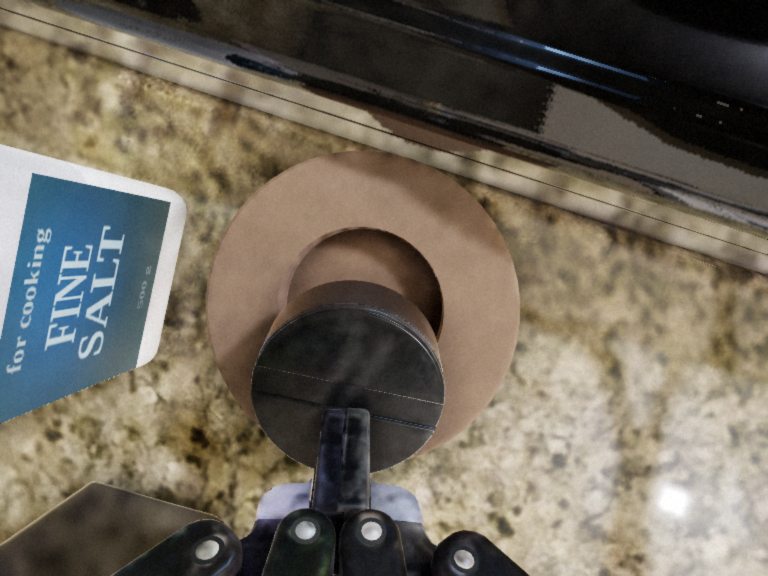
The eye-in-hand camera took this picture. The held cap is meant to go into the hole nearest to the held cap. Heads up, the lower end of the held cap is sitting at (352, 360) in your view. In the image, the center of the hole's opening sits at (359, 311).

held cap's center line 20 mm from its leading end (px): (347, 395)
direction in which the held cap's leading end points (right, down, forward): [0.01, -0.37, 0.93]
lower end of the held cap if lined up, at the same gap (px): (356, 314)
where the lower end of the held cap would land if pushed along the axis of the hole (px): (355, 354)

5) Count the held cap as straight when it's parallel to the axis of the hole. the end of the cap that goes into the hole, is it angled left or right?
left

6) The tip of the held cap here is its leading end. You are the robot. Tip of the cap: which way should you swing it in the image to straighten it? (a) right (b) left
a

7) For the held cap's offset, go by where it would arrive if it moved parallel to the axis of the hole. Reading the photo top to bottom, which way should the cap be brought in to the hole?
Toward the top

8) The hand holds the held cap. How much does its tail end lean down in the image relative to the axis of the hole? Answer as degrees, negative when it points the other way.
18

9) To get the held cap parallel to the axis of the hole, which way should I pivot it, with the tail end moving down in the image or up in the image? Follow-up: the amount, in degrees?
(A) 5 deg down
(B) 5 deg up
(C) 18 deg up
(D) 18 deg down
C

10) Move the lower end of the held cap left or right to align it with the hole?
right

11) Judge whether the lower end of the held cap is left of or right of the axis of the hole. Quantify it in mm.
left, 1.4 mm
